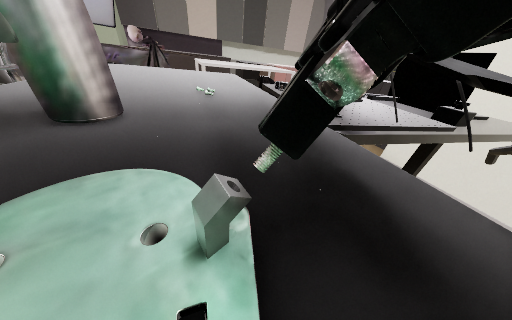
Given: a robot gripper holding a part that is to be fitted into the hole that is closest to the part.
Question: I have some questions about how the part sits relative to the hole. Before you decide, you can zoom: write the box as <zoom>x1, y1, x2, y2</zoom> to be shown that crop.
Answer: <zoom>200, 140, 300, 240</zoom>
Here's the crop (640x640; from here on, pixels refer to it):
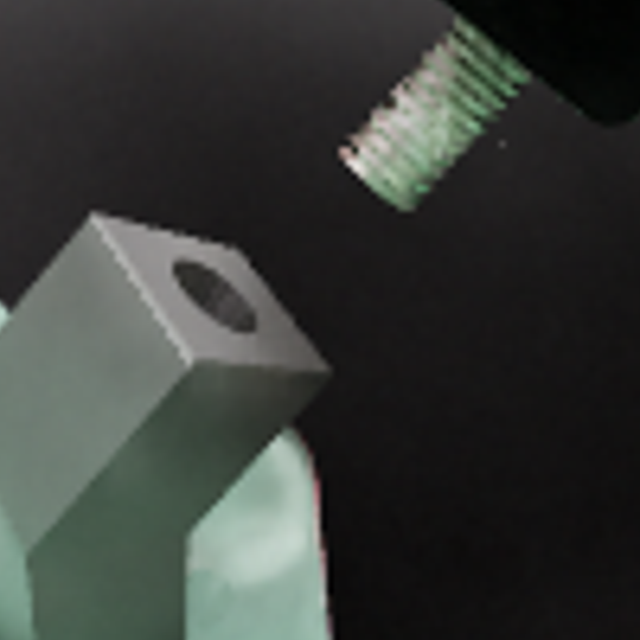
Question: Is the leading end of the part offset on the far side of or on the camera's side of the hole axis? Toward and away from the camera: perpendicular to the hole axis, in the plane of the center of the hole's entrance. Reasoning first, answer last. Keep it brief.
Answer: Leading end at (376, 179), hole at (216, 295)
Gap along the axis ≈ 14.7 mm
Pushed straight in, it lands at (259, 314)
Its miss has a component of 14.2 px away from the camera
Scale that way ≈ 4.55 px/mm
Offset = 14.2 / 4.55 = 3.1 mm
=> Far side
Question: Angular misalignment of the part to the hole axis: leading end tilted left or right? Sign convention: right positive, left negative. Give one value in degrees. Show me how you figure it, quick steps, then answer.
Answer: Leading end at (376, 179)
10 mm back along its center line: (462, 84)
If it were straight, that would be at (460, 83)
The difference has a component of 1.6 px right
At about 12.97 px/mm, that's 1.6 / 12.97 = 0.1 mm
Its tail end leans asin(0.1 / 10) = 1° that way, so its leading end points left
=> -1
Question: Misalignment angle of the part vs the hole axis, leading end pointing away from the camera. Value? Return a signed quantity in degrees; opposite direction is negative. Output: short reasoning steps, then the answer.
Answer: If it were straight, the part would be seen about 80° from end-on
It's seen about 80° from end-on
Its tail end leans 80 - 80 = 0°
=> 0
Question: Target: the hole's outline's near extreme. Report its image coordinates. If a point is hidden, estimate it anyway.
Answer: (201, 310)
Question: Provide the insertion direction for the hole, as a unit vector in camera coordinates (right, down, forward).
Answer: [-0.64, 0.75, 0.16]
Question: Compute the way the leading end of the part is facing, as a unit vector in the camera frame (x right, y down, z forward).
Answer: [-0.65, 0.74, 0.15]
